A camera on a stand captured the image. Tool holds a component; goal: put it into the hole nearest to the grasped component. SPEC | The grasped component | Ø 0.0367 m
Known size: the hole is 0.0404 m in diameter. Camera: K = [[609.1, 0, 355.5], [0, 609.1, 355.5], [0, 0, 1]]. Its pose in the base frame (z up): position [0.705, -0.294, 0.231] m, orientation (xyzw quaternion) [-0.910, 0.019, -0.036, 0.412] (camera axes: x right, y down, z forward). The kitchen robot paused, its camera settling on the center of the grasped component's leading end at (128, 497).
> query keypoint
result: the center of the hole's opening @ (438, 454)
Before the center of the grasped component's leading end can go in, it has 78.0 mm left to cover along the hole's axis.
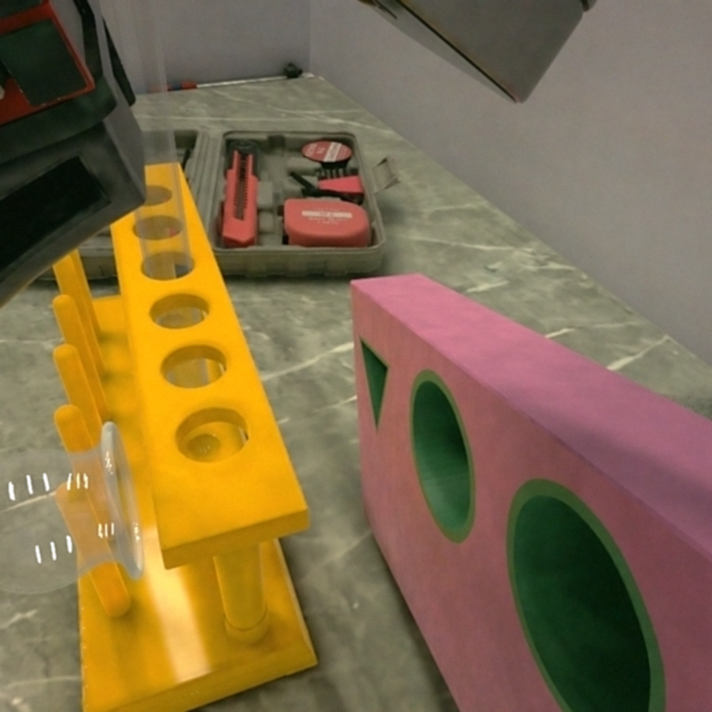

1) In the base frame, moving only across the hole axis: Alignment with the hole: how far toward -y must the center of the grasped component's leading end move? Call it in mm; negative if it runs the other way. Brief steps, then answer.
Move toward the bottom of the picture ≈ 2.8 mm, along [0.15, -0.78, -0.61]
Move further from the camera ≈ 5.0 mm, along [-0.12, 0.60, -0.79]
y: 2.8 × -0.78 + 5.0 × 0.6 = 0.8 mm
Answer: -0.8
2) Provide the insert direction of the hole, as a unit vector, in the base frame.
[0.98, 0.19, 0.00]
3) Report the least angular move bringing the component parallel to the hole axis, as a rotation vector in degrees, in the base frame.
[0, 0, -5]
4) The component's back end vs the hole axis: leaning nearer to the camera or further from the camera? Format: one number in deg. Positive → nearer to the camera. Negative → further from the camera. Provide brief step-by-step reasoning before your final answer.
If it were straight, the component would be seen about 99° from end-on
It's seen about 96° from end-on
Its back end leans 99 - 96 = 3° nearer to the camera, so its leading end points further from the camera
Answer: 3
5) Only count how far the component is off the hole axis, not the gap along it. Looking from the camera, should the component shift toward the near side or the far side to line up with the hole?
Far side
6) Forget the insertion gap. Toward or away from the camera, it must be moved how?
Away from the camera
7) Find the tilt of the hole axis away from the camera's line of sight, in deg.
71°
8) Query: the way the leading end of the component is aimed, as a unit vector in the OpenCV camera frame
[0.94, -0.19, 0.29]
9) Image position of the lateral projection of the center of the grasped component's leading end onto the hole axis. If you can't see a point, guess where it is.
(133, 509)
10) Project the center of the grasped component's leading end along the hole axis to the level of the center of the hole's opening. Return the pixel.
(442, 443)
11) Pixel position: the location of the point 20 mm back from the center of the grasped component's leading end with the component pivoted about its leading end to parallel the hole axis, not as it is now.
(35, 514)
